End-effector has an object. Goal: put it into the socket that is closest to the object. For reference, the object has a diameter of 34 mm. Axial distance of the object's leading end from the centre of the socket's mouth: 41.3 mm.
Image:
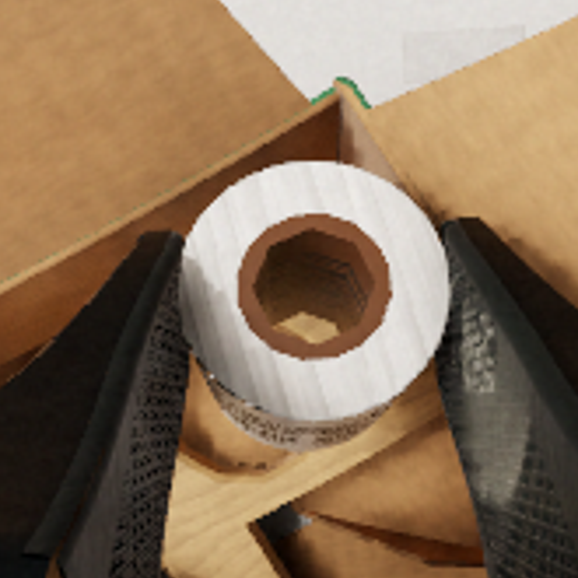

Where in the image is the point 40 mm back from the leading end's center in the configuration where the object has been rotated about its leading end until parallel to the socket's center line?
(296, 374)

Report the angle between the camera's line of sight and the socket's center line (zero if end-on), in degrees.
8°

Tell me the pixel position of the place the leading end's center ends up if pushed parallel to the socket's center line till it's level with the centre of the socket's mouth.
(308, 343)

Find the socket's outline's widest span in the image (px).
179 px

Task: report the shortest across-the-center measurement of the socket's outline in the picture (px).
169 px

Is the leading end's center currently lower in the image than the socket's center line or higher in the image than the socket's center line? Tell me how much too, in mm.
Higher, 11.8 mm

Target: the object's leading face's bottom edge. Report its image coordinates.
(305, 451)

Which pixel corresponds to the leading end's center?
(304, 354)

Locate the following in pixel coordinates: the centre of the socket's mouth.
(240, 396)

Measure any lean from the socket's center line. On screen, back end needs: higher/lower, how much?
Lower, 15°

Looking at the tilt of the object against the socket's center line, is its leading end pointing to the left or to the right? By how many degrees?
Left, 3°

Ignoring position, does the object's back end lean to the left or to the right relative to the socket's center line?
Right
